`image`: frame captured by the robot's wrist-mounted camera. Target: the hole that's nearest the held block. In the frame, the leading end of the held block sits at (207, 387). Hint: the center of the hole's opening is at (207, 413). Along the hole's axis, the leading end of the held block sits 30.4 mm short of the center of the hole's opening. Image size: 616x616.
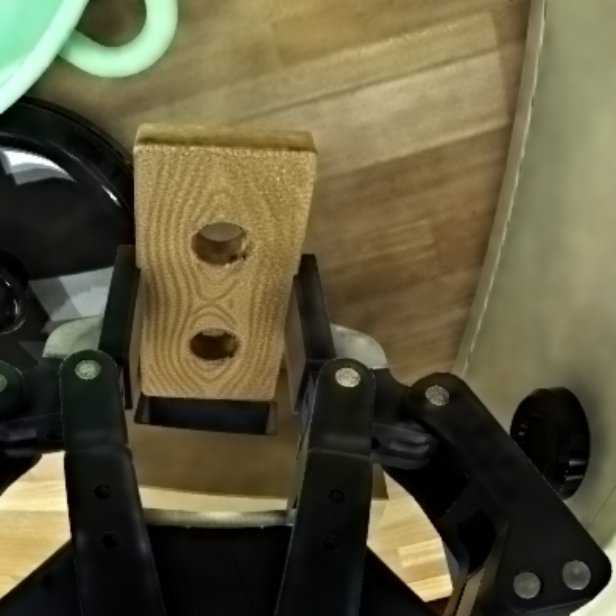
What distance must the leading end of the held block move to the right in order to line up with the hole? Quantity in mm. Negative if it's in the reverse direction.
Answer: 0

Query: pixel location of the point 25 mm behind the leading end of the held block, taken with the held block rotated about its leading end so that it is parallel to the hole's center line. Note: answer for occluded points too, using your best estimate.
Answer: (212, 325)

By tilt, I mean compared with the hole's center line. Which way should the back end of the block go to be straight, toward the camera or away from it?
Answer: Away from the camera, by 10°.

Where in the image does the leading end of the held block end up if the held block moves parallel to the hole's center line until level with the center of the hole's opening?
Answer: (203, 448)

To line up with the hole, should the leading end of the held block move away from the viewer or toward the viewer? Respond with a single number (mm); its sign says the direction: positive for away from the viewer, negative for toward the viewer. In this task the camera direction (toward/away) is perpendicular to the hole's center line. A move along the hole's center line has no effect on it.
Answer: 18

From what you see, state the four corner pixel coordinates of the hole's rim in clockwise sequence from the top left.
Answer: (148, 392), (270, 402), (270, 433), (140, 422)

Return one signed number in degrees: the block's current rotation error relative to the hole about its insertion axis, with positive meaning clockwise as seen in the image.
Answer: -5

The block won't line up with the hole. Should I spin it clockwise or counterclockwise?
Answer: Spin it 5° clockwise.

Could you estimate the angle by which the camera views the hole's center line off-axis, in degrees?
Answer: 44 degrees
